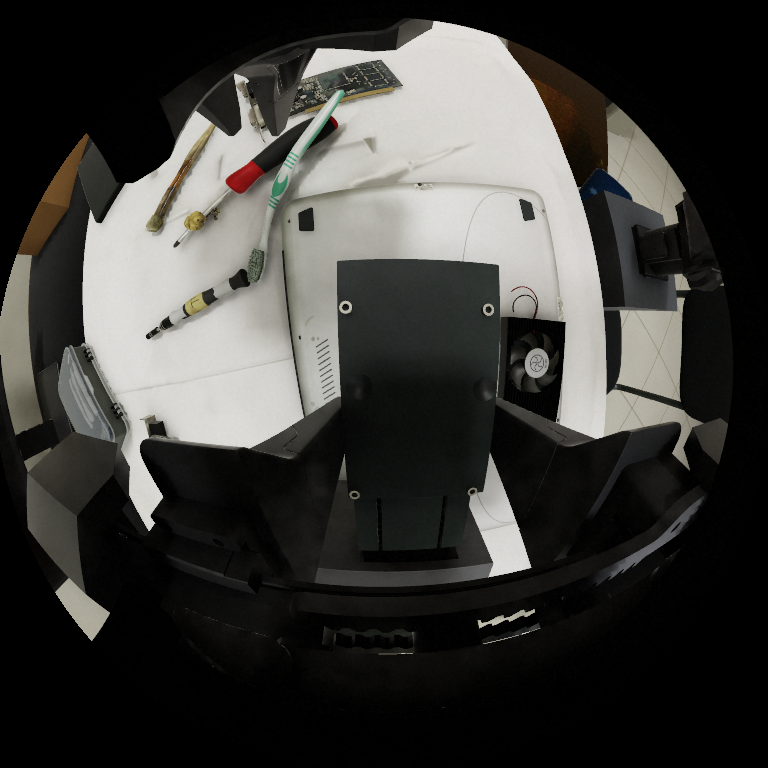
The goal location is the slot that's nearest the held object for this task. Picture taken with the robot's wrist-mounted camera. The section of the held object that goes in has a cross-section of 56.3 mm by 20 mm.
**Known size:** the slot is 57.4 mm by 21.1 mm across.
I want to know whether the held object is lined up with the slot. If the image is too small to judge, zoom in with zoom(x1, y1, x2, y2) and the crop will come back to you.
zoom(250, 240, 660, 650)
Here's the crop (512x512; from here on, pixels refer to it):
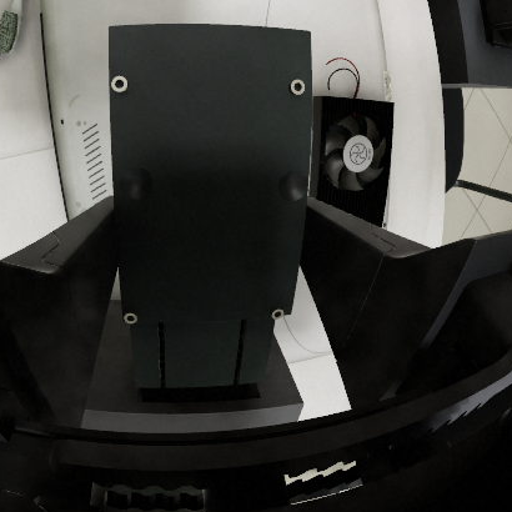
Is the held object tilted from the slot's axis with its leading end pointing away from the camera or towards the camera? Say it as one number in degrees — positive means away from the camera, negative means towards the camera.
1
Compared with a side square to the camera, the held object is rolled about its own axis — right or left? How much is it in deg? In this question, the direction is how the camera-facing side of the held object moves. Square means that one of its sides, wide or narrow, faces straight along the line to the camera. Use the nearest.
Right, 6 degrees
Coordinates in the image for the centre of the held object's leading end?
(198, 371)
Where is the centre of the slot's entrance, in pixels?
(198, 386)
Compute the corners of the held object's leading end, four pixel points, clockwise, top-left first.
(138, 358), (254, 353), (263, 381), (135, 387)
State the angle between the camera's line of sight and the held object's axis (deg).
45 degrees
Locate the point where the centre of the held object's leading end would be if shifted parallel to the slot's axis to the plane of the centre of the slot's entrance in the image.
(197, 388)
